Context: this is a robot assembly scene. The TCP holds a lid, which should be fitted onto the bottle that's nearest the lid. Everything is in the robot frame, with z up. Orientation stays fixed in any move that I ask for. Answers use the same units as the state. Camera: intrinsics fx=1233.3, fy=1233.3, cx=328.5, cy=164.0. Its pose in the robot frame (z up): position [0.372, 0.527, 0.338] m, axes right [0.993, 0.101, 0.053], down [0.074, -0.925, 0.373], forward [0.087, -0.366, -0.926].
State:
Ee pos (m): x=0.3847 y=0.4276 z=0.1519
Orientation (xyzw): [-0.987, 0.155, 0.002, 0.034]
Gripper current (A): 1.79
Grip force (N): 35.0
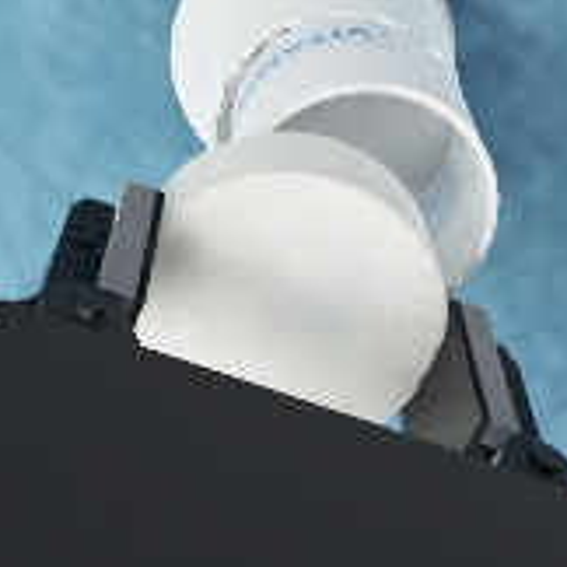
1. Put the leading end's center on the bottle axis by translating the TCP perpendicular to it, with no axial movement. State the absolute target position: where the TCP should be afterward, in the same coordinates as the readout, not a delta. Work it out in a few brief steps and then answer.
Now at x=0.3847 y=0.4276 z=0.1519
Move by x=0.0137 y=0.0106 z=0.0000
x: 0.3847 + 0.0137 = 0.3984
y: 0.4276 + 0.0106 = 0.4382
z: 0.1519 + 0.0000 = 0.1519
So: x=0.3984 y=0.4382 z=0.1519
